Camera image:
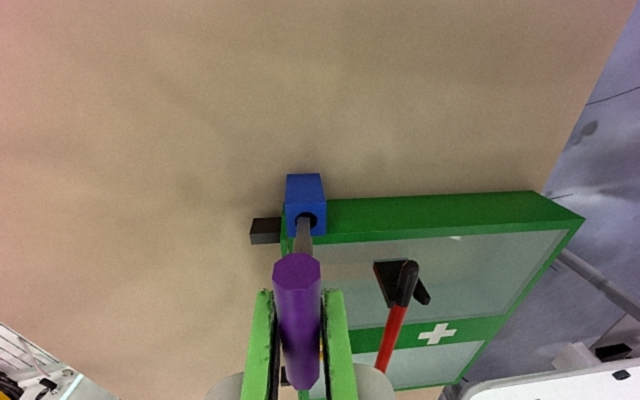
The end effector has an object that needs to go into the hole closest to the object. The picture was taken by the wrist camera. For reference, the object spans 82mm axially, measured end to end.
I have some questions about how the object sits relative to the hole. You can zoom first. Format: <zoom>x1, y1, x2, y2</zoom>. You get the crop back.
<zoom>260, 170, 360, 270</zoom>
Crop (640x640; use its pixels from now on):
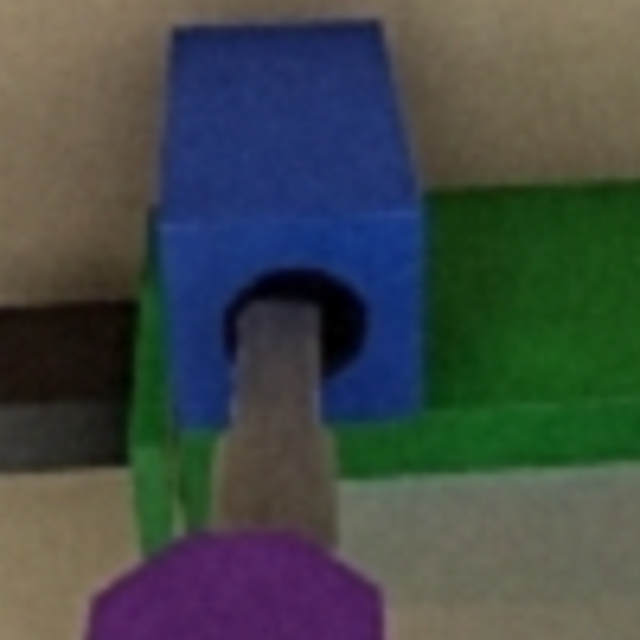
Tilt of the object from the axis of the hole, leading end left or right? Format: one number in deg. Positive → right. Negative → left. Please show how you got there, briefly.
Leading end at (280,320)
30 mm back along its center line: (274,519)
If it were straight, that would be at (292,523)
The difference has a component of 17.4 px left
At about 11.36 px/mm, that's 17.4 / 11.36 = 1.5 mm
Its rear end leans asin(1.5 / 30) = 3° that way, so its leading end points right
So: +3
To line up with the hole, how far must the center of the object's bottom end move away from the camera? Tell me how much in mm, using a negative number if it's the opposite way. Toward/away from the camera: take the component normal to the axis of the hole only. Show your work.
Leading end at (280,320), hole at (295,328)
Gap along the axis ≈ 2.4 mm
Pushed straight in, it lands at (279,307)
Its miss has a component of 22.0 px closer to the camera
Scale that way ≈ 7.44 px/mm
Offset = 22.0 / 7.44 = 3.0 mm
So: +3.0
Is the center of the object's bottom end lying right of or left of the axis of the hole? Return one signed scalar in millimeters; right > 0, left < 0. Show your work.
Leading end at (280,320), hole at (295,328)
Gap along the axis ≈ 2.4 mm
Pushed straight in, it lands at (279,307)
Its miss has a component of 14.5 px left
Scale that way ≈ 9.24 px/mm
Offset = 14.5 / 9.24 = 1.6 mm
So: -1.6
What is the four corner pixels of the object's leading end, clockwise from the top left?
(246,294), (312,292), (314,346), (248,347)
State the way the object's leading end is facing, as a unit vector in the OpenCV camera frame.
[-0.05, -0.51, 0.86]
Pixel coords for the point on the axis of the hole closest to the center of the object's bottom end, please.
(296,341)
